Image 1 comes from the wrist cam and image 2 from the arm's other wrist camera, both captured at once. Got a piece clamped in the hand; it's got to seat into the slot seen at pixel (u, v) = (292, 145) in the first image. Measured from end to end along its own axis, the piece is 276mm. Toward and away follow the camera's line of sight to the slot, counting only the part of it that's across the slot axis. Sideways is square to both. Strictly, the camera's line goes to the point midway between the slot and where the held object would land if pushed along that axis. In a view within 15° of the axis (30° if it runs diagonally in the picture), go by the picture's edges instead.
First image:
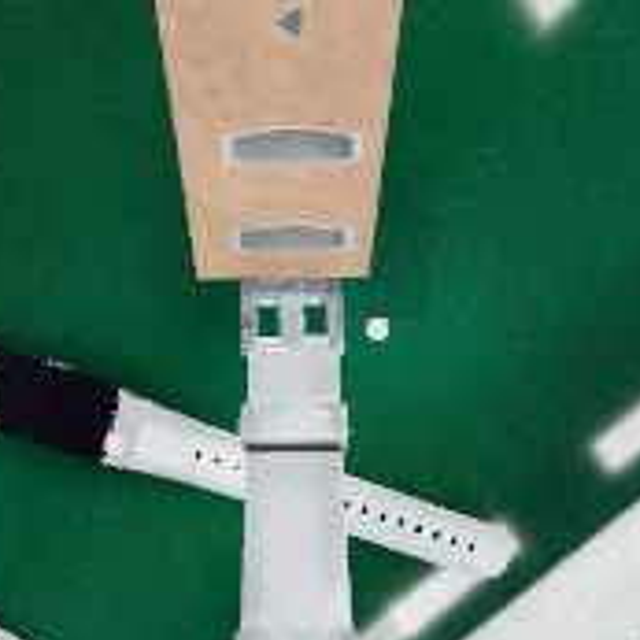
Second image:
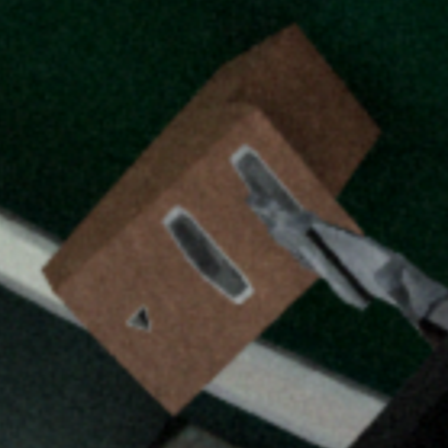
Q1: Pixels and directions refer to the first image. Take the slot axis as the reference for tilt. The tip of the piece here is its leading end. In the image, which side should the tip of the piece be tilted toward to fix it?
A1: Left
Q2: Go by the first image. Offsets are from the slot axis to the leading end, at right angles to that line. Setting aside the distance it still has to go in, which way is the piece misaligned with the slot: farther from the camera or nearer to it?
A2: Farther
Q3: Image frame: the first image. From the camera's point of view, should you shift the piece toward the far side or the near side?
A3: The near side
